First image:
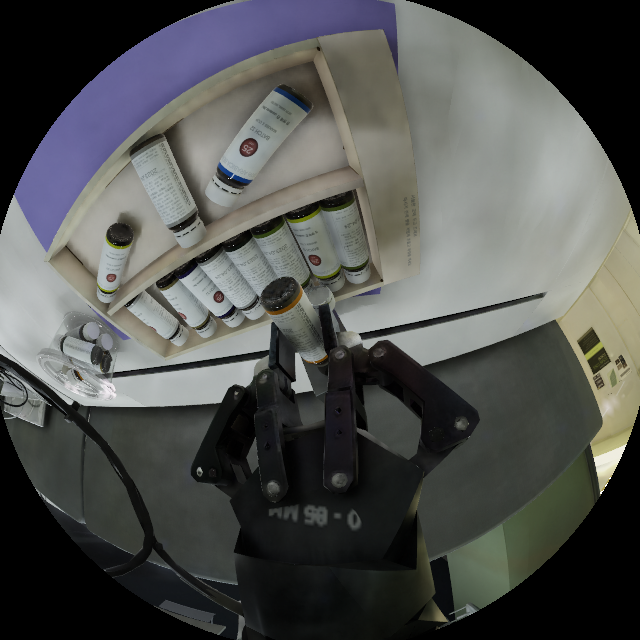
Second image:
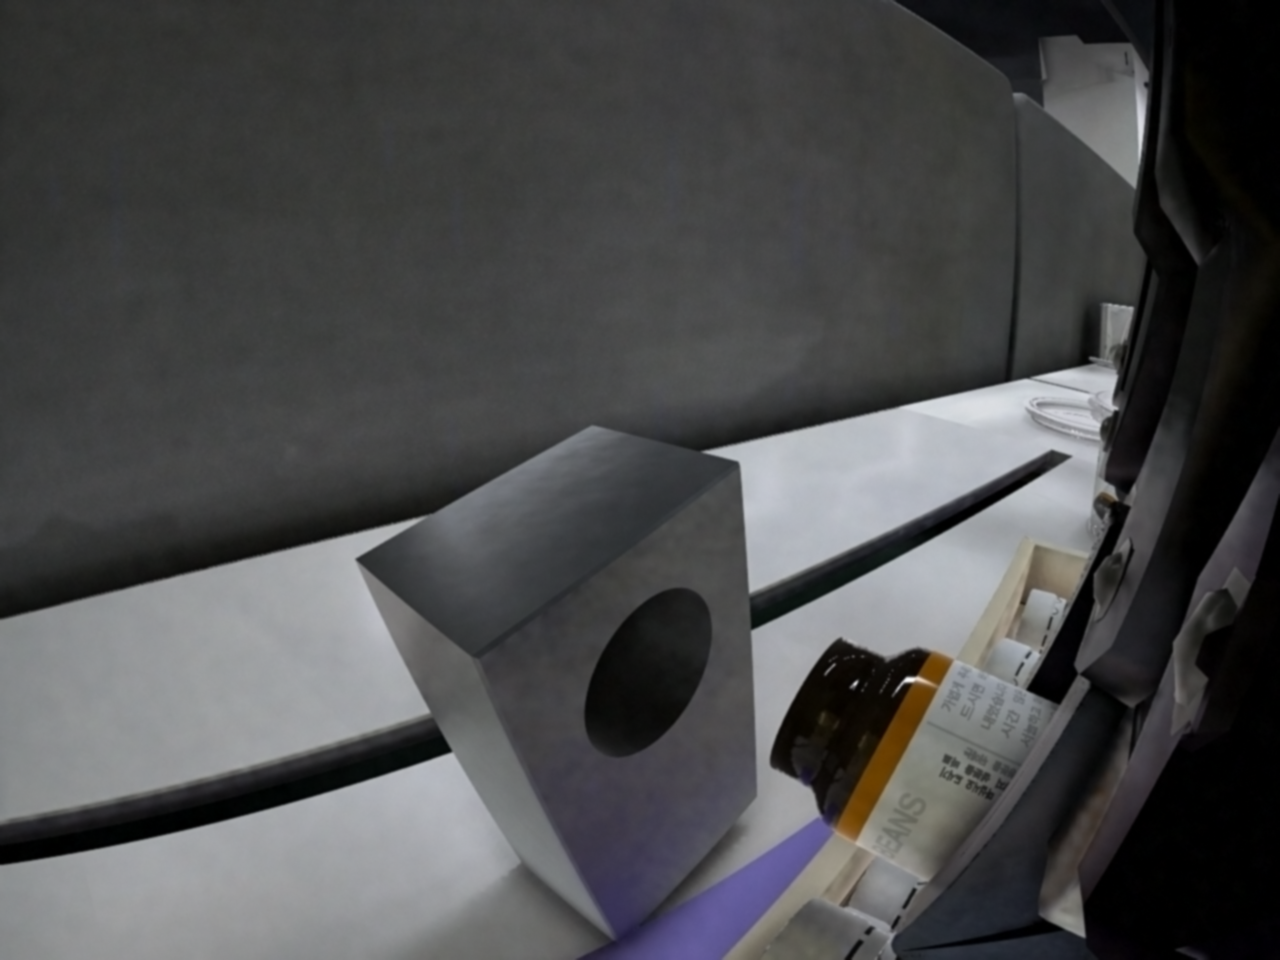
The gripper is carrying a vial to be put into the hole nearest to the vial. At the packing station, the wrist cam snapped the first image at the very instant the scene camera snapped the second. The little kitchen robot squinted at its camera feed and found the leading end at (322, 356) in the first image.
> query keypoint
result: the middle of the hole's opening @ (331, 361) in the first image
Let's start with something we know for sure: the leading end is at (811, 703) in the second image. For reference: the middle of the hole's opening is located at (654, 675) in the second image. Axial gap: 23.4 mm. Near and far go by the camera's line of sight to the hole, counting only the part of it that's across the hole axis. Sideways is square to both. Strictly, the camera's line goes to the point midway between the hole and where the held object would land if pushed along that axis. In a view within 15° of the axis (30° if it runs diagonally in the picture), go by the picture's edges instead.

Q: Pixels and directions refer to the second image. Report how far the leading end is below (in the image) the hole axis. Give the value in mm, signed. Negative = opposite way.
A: -6

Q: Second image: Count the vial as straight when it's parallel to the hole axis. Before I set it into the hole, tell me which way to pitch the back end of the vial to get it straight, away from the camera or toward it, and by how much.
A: Toward the camera by 6°

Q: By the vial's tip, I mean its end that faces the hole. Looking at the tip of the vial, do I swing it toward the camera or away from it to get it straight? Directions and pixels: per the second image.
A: Away

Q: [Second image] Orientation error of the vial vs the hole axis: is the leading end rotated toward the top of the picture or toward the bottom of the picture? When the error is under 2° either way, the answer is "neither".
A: up

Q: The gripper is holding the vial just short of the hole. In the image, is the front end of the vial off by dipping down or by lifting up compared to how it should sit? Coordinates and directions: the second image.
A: up
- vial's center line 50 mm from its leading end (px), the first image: (293, 313)
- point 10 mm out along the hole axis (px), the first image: (328, 356)
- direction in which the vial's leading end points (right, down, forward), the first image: [0.35, 0.62, 0.70]
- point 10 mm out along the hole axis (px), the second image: (709, 705)
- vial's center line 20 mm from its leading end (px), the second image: (955, 776)
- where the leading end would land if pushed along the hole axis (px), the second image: (666, 636)
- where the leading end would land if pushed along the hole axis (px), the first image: (330, 367)
